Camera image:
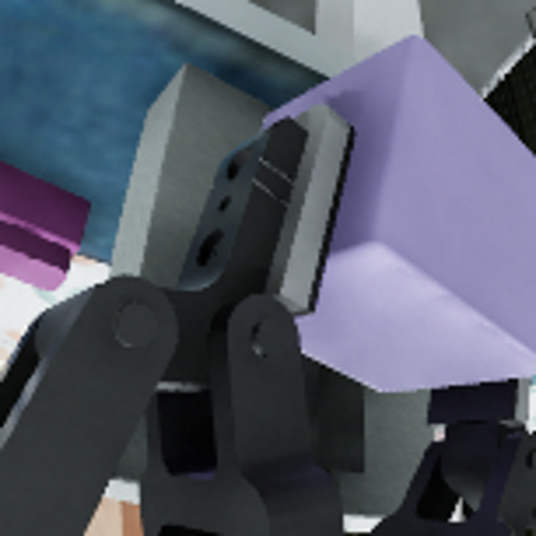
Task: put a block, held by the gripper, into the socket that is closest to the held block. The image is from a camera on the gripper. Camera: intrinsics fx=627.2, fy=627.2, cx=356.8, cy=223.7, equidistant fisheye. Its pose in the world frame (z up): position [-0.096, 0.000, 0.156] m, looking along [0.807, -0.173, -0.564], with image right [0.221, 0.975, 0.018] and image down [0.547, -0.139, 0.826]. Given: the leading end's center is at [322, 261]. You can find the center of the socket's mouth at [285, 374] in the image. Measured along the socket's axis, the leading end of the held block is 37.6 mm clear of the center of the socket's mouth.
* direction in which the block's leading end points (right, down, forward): [-0.72, 0.25, 0.65]
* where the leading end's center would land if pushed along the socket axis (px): [237, 316]
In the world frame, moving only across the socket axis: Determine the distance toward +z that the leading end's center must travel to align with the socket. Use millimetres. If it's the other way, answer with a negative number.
12.8
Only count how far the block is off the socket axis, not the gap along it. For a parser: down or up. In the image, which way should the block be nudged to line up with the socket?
down
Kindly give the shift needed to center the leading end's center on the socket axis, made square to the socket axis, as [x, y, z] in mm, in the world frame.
[13.4, 9.9, 12.8]
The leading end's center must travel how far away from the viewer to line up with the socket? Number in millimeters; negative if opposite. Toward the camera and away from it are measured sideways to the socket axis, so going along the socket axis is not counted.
5.0
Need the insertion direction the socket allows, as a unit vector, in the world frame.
[0.59, -0.80, 0.00]
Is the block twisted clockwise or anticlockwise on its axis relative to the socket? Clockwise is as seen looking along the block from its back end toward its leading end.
clockwise
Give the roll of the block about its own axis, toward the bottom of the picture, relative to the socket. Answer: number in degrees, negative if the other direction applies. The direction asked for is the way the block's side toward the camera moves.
-6
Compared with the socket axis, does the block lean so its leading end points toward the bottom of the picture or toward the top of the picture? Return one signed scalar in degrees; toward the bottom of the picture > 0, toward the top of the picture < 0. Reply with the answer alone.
-12
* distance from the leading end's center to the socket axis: 21.0 mm
